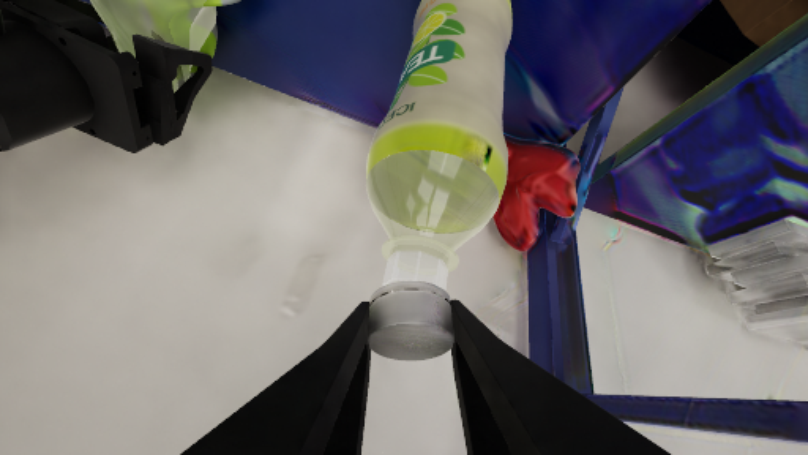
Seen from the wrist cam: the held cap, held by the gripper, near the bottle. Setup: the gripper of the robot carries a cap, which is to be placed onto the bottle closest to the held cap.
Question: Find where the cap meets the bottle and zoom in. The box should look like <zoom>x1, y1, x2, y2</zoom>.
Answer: <zoom>320, 230, 480, 390</zoom>
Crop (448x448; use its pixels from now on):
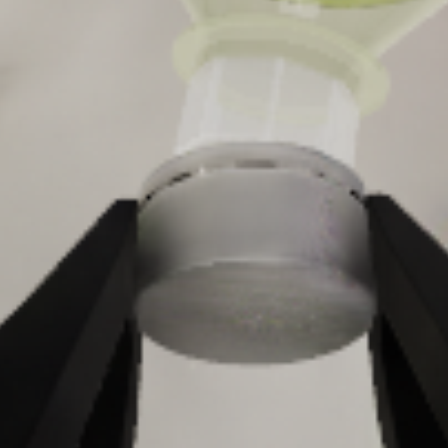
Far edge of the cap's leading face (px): (248, 260)
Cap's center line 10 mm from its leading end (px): (253, 275)
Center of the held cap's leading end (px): (252, 205)
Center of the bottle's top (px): (262, 168)
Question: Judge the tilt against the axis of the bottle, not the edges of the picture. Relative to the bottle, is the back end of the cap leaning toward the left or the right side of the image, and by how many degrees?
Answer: Toward the right side, 9 degrees
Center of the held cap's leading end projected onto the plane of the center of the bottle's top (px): (259, 168)
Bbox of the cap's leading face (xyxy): [139, 140, 367, 260]
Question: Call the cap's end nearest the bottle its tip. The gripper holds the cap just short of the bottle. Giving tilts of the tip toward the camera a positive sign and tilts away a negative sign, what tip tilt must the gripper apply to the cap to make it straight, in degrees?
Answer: +14°
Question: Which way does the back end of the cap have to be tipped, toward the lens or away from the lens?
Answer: Away from the lens
